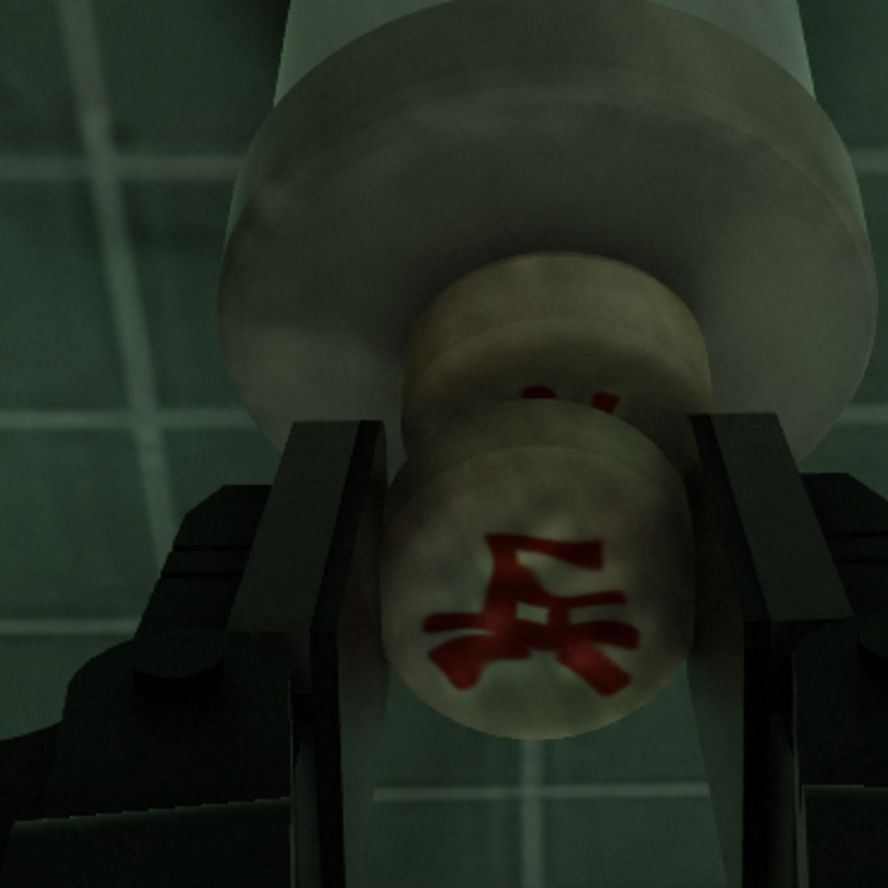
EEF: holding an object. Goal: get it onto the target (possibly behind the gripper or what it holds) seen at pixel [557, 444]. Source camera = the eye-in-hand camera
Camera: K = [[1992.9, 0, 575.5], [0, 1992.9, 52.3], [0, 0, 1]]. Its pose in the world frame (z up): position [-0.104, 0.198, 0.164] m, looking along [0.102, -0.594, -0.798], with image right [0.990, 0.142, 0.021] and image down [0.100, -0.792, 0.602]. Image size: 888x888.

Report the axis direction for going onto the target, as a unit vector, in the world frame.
[0.00, 0.00, -1.00]
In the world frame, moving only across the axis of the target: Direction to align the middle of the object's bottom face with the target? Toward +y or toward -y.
+y
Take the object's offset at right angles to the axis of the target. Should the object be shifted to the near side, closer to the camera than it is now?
Yes
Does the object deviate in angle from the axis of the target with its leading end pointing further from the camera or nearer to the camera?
Further
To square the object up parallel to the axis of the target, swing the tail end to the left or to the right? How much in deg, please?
Left, 1°
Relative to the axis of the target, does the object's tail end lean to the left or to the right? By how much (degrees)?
Right, 1°
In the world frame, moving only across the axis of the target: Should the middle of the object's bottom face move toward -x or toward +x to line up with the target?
+x
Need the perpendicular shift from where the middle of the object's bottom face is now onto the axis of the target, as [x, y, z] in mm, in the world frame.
[1.1, 4.7, 0.0]
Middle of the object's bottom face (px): (536, 533)
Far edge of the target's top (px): (558, 546)
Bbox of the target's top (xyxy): [401, 333, 710, 544]
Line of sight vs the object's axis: 32°
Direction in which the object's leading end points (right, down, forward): [-0.03, -0.31, 0.95]
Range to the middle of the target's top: 16.1 cm
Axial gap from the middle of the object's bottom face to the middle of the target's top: 5.2 mm
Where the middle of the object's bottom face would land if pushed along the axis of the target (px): (536, 482)
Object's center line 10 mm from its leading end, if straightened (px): (537, 640)
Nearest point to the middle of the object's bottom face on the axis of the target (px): (558, 495)
